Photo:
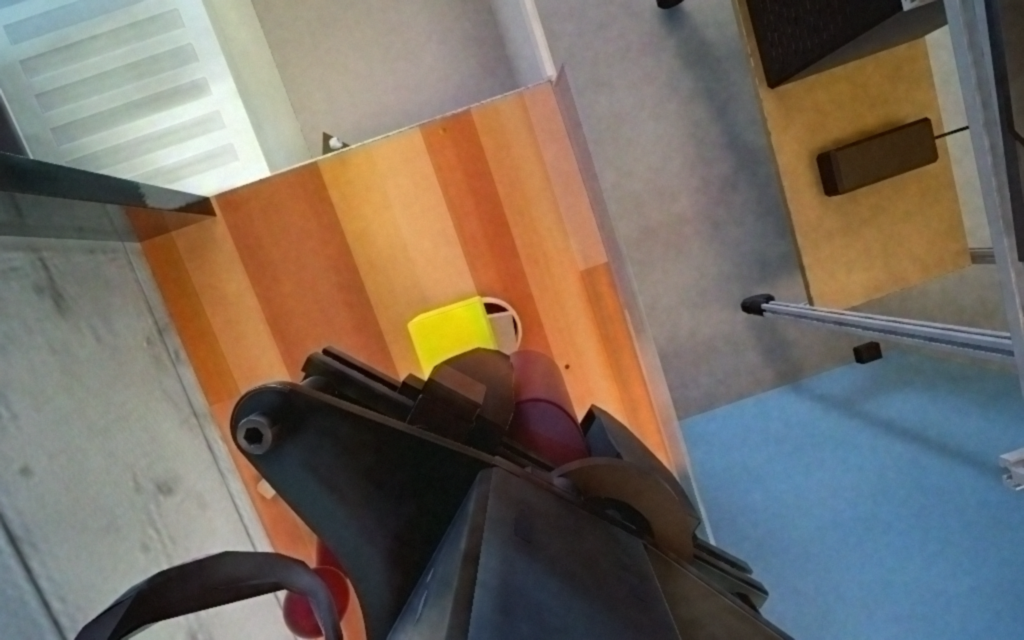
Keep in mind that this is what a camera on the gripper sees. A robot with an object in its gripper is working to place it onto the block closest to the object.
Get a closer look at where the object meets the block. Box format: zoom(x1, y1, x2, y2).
zoom(320, 150, 740, 570)
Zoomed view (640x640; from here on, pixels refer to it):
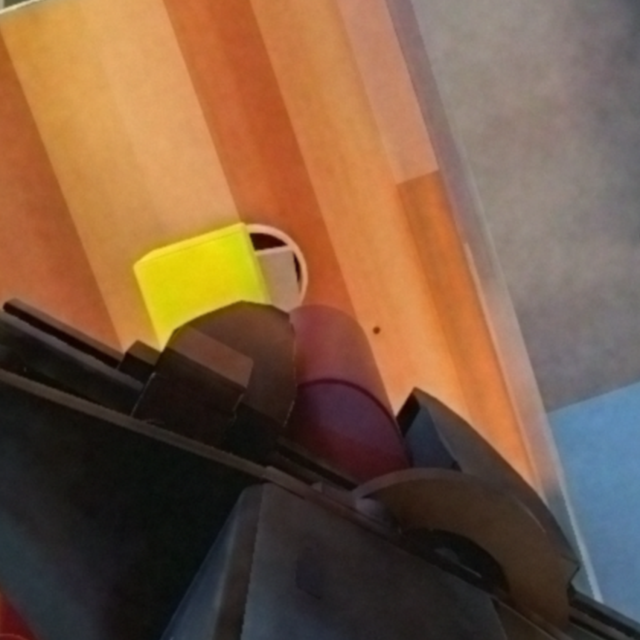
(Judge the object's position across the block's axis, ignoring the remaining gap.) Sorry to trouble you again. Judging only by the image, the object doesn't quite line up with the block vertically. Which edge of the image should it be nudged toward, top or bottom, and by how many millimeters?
Bottom, 1.5 mm
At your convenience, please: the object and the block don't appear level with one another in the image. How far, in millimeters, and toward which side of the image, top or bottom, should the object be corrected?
Toward the bottom, 1.5 mm
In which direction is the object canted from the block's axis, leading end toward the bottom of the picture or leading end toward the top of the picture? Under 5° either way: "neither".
neither
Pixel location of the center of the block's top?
(225, 360)
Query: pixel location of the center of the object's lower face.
(315, 356)
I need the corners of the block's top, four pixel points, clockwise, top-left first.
(130, 264), (243, 228), (315, 452), (207, 486)
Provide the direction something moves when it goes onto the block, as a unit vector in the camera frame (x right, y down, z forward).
[-0.05, -0.12, 0.99]
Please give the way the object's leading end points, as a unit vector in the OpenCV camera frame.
[0.02, -0.13, 0.99]
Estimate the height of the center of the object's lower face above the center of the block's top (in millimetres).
2.9
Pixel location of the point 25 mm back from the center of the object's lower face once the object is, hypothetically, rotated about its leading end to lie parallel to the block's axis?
(326, 386)
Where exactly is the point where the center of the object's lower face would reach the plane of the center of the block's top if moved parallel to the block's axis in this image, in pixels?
(314, 353)
